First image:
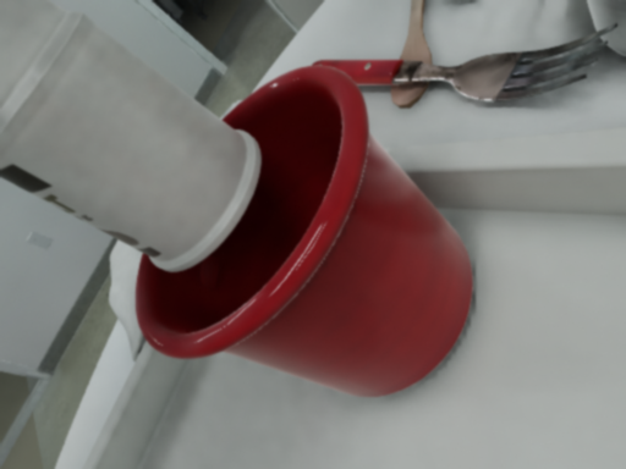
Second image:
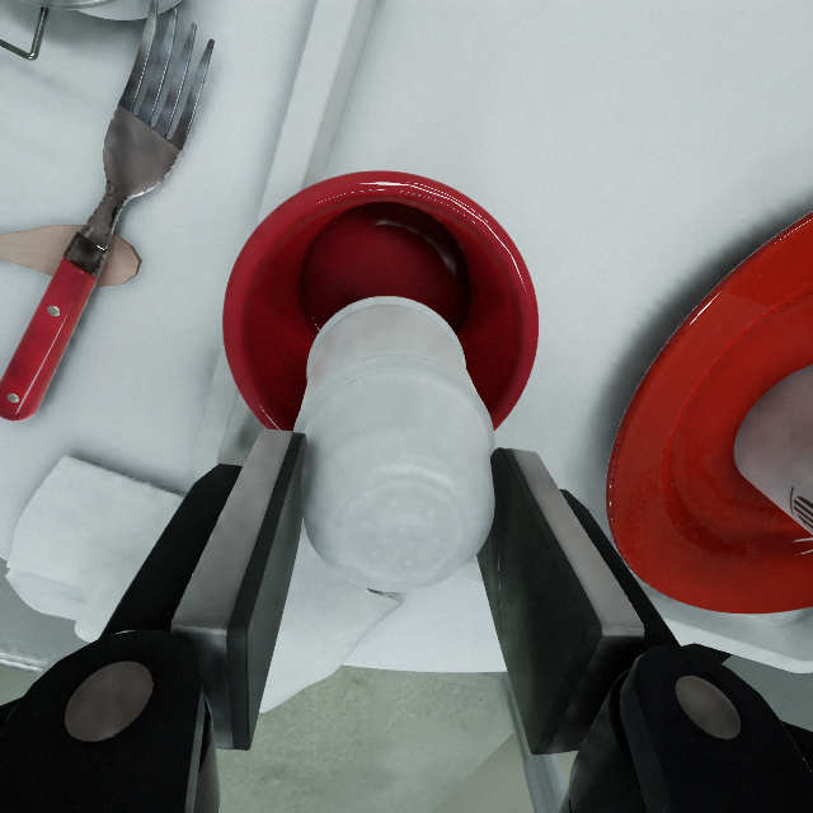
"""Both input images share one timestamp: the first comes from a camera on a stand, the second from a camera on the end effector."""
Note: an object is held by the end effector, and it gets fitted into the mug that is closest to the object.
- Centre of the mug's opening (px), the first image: (229,192)
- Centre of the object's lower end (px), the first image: (204,199)
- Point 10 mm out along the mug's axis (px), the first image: (199,174)
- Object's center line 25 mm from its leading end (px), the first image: (125,149)
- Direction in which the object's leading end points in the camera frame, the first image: [0.61, 0.45, 0.66]
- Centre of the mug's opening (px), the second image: (382,348)
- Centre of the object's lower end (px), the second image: (387,375)
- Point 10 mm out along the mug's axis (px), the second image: (382,360)
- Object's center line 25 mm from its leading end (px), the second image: (390,408)
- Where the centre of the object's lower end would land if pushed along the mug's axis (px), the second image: (387,371)
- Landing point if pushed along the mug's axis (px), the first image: (212,204)
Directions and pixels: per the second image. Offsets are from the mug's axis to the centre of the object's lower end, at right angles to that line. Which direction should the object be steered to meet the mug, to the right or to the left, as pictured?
It should be steered to the left.
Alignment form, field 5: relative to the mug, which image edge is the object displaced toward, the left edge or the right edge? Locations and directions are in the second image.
Right edge
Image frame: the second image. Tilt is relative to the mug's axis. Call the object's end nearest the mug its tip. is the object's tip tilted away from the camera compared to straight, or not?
yes
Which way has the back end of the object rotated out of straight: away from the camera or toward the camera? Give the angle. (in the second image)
Toward the camera, 3.8°
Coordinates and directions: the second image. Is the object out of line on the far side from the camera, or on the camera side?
On the far side from the camera, 7.3 mm.
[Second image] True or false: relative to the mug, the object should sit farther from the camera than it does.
False
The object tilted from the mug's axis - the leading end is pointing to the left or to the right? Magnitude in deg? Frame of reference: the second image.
0.9 degrees left
